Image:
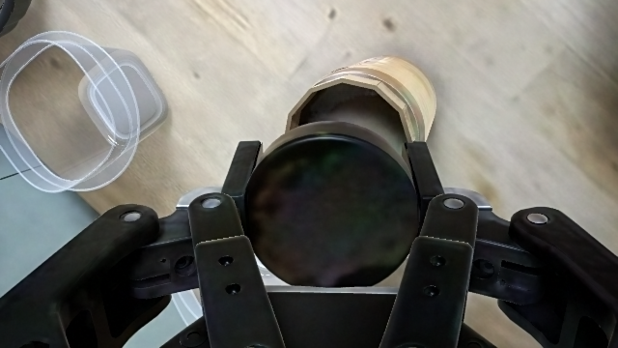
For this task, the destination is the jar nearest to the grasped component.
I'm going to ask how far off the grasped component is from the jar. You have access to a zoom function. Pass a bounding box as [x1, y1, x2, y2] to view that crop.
[180, 0, 490, 310]
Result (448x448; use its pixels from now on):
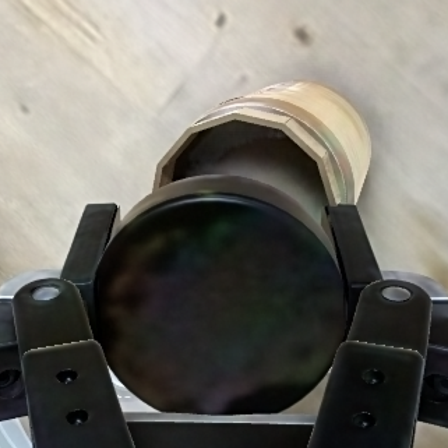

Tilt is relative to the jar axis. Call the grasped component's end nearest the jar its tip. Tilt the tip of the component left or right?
Right

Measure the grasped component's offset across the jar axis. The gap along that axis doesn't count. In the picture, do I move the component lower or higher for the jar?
Move it higher in the picture.

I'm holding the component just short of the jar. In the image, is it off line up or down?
down

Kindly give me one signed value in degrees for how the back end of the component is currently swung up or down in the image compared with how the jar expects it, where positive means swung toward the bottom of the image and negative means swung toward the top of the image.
+6°

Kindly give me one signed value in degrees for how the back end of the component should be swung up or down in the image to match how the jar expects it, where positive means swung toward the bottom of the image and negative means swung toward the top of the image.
-6°

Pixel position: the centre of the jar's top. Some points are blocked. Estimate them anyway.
(241, 208)

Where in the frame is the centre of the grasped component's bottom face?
(220, 286)

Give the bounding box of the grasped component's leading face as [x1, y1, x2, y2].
[102, 173, 340, 388]

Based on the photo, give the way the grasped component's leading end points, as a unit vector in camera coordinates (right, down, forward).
[0.07, -0.38, 0.92]

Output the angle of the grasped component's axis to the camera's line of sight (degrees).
25 degrees

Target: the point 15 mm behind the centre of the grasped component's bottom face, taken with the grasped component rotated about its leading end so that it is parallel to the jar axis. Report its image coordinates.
(202, 311)

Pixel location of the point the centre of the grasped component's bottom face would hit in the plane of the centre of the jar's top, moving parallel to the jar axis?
(239, 259)
